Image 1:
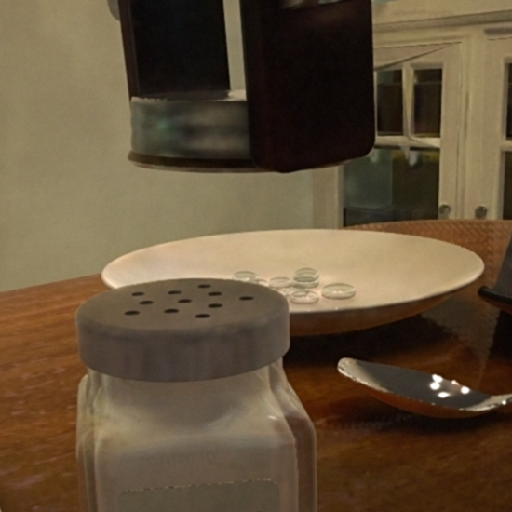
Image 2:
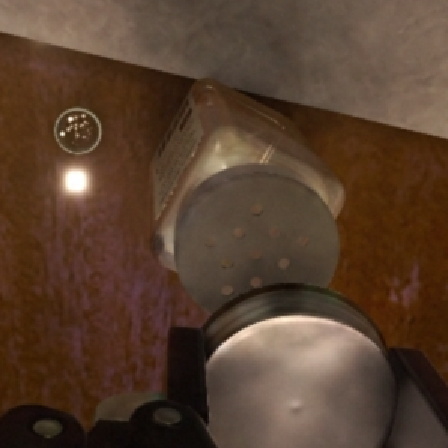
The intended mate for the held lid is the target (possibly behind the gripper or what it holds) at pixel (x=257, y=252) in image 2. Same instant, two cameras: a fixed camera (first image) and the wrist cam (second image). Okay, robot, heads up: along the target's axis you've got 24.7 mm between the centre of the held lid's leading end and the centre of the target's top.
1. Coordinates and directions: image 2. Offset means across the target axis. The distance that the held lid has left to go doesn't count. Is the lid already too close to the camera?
No

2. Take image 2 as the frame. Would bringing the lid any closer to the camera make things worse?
No

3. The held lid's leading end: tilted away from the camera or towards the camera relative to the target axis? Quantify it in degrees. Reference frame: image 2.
Towards, 1 degree

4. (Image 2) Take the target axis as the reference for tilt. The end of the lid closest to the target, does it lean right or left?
It leans right.

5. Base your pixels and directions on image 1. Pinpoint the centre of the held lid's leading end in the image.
[238, 159]

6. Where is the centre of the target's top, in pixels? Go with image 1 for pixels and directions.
[180, 301]

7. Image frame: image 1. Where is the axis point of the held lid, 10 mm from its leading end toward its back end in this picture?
[239, 107]

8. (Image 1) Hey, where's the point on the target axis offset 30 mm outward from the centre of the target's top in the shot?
[172, 141]

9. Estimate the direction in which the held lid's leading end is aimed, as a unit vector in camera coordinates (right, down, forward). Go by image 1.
[0.02, 0.97, 0.26]

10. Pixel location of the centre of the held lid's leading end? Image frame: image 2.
[287, 371]

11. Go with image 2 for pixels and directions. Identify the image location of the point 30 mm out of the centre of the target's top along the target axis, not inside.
[277, 308]

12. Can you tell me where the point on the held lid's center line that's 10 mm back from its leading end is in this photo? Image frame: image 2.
[293, 398]

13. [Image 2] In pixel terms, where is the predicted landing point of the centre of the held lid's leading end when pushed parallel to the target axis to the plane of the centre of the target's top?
[270, 318]

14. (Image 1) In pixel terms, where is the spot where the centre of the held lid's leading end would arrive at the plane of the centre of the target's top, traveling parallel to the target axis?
[243, 282]

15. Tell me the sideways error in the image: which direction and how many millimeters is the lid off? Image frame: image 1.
Right, 12.4 mm

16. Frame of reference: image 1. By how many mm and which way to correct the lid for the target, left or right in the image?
12.4 mm left
